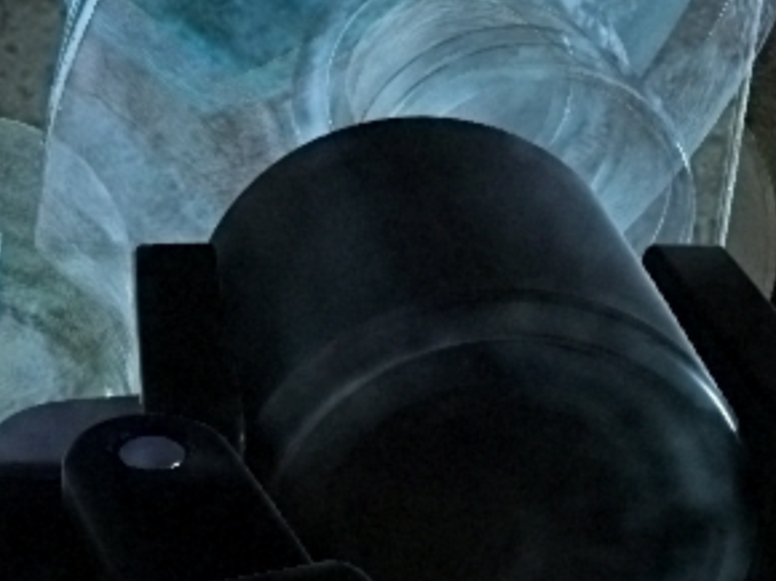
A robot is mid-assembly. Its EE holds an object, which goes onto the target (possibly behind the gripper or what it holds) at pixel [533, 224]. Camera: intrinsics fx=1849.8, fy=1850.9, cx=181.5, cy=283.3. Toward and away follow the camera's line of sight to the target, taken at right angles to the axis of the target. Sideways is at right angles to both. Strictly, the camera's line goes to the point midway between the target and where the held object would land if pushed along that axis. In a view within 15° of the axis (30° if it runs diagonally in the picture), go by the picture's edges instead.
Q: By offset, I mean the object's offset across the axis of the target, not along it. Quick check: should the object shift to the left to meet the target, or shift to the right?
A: It should shift to the right.
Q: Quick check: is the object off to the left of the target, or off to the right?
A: It's off to the left.
